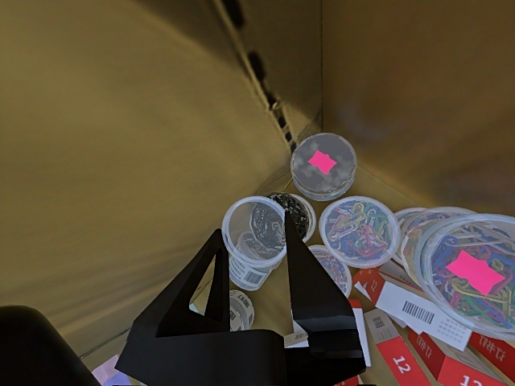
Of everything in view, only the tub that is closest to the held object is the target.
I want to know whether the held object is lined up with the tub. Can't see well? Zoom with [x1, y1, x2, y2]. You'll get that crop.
[190, 160, 340, 310]
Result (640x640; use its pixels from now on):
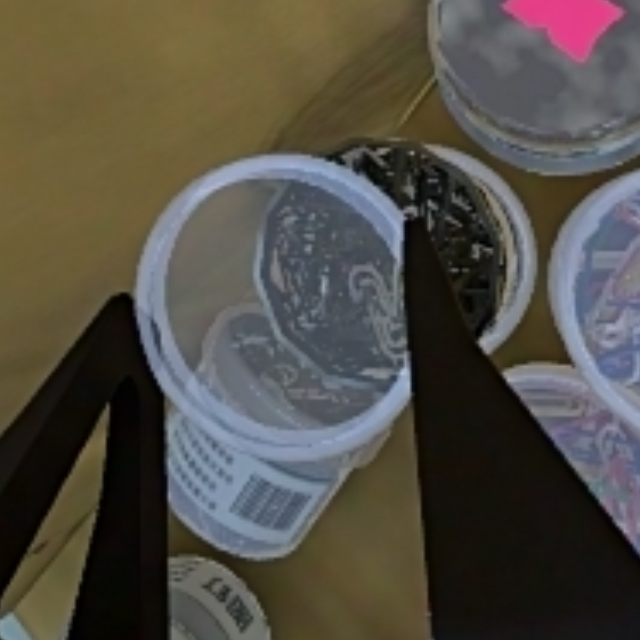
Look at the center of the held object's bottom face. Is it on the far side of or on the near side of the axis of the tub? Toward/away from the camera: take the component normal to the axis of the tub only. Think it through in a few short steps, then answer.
Leading end at (286, 300), tub at (370, 262)
Gap along the axis ≈ 7.7 mm
Pushed straight on, it lands at (299, 297)
Its miss has a component of 76.7 px to the far side
Scale that way ≈ 4.9 px/mm
Offset = 76.7 / 4.9 = 15.7 mm
=> far side
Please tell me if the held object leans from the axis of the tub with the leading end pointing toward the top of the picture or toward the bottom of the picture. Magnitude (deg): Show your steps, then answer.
Leading end at (286, 300)
10 mm back along its center line: (272, 314)
If it were straight, that would be at (268, 304)
The difference has a component of 10.3 px toward the bottom of the picture
At about 5.77 px/mm, that's 10.3 / 5.77 = 1.8 mm
Its back end leans asin(1.8 / 10) = 10° that way, so its leading end points toward the top of the picture
=> up, 10°
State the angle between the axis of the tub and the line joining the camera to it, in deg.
14°
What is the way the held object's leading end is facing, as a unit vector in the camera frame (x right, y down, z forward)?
[0.26, -0.06, 0.96]
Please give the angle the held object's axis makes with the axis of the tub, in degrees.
10°
